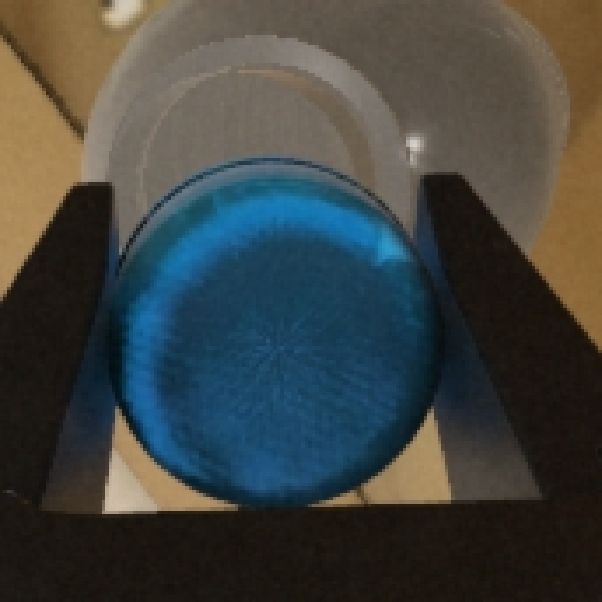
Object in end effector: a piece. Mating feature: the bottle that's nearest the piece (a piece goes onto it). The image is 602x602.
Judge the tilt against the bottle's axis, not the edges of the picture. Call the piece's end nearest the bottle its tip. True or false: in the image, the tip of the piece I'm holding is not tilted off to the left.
False
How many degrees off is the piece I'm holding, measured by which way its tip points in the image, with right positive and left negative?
-12°
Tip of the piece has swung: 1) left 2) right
1
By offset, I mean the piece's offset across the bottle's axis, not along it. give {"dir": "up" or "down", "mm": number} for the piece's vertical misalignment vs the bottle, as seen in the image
{"dir": "down", "mm": 11}
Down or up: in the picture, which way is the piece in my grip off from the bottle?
down
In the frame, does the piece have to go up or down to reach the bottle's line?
It has to go up in the frame.
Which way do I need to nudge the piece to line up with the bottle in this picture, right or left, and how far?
Left, 5 mm
